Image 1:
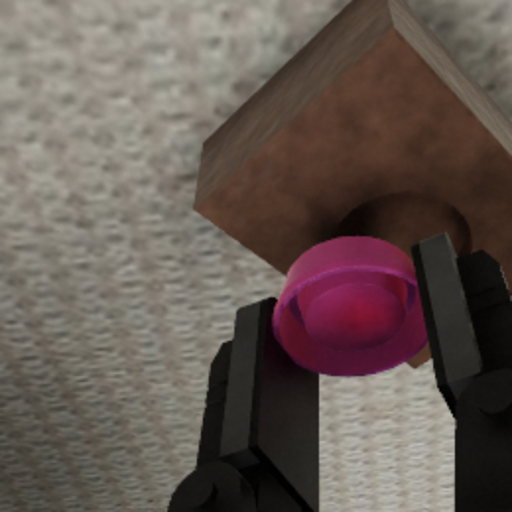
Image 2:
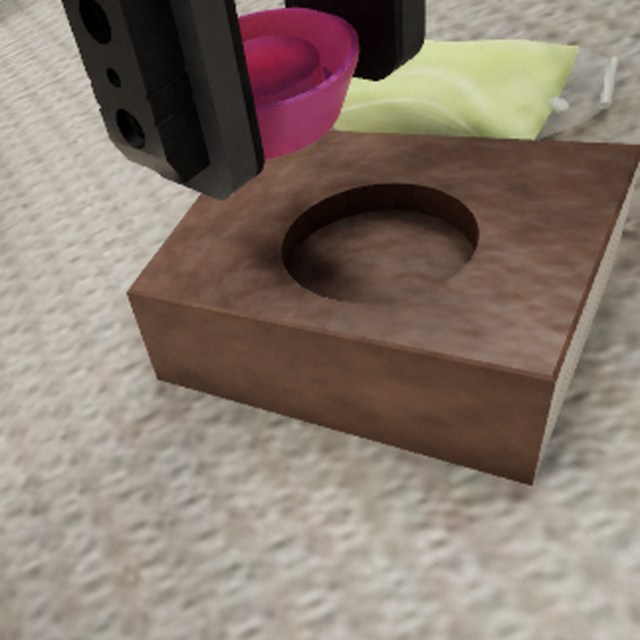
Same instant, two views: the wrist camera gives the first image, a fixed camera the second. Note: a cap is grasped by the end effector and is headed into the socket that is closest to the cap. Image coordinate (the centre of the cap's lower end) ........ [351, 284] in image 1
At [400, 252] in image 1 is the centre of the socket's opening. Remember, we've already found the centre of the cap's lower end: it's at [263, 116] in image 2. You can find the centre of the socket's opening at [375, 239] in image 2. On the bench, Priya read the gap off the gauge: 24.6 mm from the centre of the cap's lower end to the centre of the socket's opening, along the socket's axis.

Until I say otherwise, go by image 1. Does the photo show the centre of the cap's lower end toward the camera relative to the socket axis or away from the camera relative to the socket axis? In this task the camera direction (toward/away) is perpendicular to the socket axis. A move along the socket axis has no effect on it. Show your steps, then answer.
Image 1: leading end at [351, 284], socket at [400, 252]
Image 2: leading end at [263, 116], socket at [375, 239]
Let g be the gap along the axis, d the offset away from image 1's camera, and s the offset to the right in image 1
s ≈ -11.1 mm
In image 1 it looks 4.6 mm out along the axis: 0.64 g + 0.77 d + 0.04 s = 4.6
In image 2 it looks 22.5 mm out along the axis: 0.77 g - 0.54 d + 0.35 s = 22.5
Solving: g = 24.6 mm, d = -13.9 mm
So: Toward
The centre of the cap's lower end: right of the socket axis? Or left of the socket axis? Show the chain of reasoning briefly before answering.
Leading end at [351, 284], socket at [400, 252]
Gap along the axis ≈ 24.6 mm
Pushed straight in, it lands at [344, 208]
Its miss has a component of 50.3 px left
Scale that way ≈ 4.54 px/mm
Offset = 50.3 / 4.54 = 11.1 mm
So: Left
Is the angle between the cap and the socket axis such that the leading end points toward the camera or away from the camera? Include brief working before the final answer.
If it were straight, the cap would be seen about 42° from end-on
It's seen about 45° from end-on
Its rear end leans 45 - 42 = 3° away from the camera, so its leading end points toward the camera
So: Toward
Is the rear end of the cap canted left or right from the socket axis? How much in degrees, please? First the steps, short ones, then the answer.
Leading end at [351, 284]
10 mm back along its center line: [356, 323]
If it were straight, that would be at [354, 321]
The difference has a component of 1.1 px right
At about 5.52 px/mm, that's 1.1 / 5.52 = 0.2 mm
Its rear end leans asin(0.2 / 10) = 1° that way, so its leading end points left
So: 1° right
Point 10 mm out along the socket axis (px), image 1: [405, 281]
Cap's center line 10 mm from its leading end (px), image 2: [258, 61]
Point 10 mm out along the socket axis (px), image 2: [373, 193]
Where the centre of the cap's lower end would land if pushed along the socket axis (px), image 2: [280, 230]
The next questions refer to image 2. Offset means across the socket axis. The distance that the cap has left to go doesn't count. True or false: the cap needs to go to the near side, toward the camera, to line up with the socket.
True
